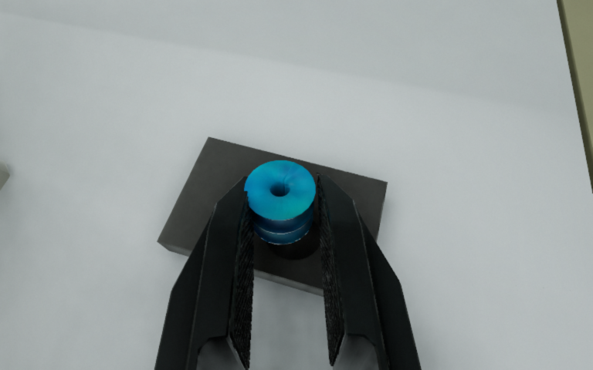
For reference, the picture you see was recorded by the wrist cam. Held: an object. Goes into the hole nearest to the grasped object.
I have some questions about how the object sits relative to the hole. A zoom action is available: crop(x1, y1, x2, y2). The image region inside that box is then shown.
crop(200, 140, 370, 310)
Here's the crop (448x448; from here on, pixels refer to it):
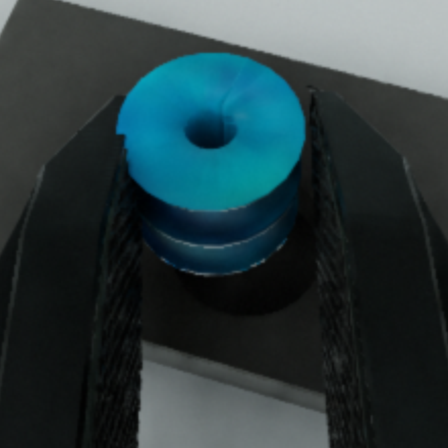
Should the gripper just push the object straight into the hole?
No. Swing the object's tail end 8° nearer to the camera, pivoting on its lower end. Move the object 3.9 mm to the right and 1.6 mm nearer to the camera. Then guide it straight in.
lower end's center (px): (215, 199)
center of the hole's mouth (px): (247, 238)
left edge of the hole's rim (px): (168, 241)
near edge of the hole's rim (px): (251, 316)
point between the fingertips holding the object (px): (213, 103)
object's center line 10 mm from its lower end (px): (212, 156)
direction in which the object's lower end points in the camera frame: [0.00, 0.57, 0.82]
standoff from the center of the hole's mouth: 10.9 mm
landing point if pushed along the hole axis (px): (218, 227)
